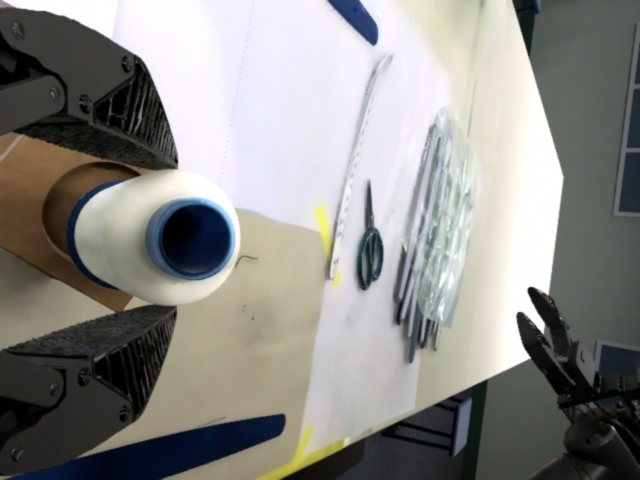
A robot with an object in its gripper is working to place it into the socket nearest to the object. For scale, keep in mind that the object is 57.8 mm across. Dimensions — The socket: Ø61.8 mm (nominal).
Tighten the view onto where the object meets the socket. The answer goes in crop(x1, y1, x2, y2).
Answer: crop(0, 90, 310, 400)
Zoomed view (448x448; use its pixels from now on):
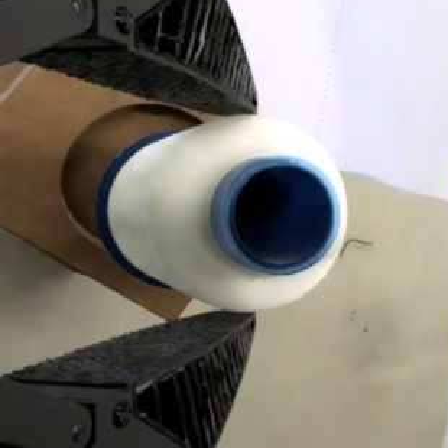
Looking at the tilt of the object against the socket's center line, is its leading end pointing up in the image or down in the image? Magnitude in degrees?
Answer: 13° down
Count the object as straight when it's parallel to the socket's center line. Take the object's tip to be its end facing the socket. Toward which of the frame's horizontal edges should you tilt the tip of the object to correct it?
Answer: Toward the top edge
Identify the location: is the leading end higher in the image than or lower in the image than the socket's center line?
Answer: Lower
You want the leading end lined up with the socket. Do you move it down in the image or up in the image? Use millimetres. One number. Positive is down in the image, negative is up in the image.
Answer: -6
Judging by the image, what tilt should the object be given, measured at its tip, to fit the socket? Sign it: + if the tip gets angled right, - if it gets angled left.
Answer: 3°
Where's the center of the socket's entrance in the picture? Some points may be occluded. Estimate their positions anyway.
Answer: (152, 183)
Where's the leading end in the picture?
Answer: (183, 210)
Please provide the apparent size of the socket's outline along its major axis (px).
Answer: 172
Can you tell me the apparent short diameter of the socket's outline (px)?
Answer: 156
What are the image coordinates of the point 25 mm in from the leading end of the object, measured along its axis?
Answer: (199, 210)
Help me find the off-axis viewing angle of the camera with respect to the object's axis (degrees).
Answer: 11
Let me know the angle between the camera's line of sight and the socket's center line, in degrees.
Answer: 14
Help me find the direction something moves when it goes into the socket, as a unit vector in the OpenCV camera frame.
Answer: [-0.51, -0.25, 0.83]
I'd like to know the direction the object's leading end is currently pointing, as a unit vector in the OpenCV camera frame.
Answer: [-0.54, -0.01, 0.84]
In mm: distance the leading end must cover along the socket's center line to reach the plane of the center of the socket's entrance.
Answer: Hard to tell when looking along the axis: about 1 to 32 mm. A look from the side would help.
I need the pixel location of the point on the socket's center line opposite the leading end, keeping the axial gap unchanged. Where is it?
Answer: (162, 197)
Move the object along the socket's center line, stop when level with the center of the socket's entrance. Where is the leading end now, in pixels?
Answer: (172, 195)
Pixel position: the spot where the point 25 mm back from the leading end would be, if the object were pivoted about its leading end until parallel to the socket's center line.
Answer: (197, 227)
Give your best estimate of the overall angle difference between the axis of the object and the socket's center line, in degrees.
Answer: 14
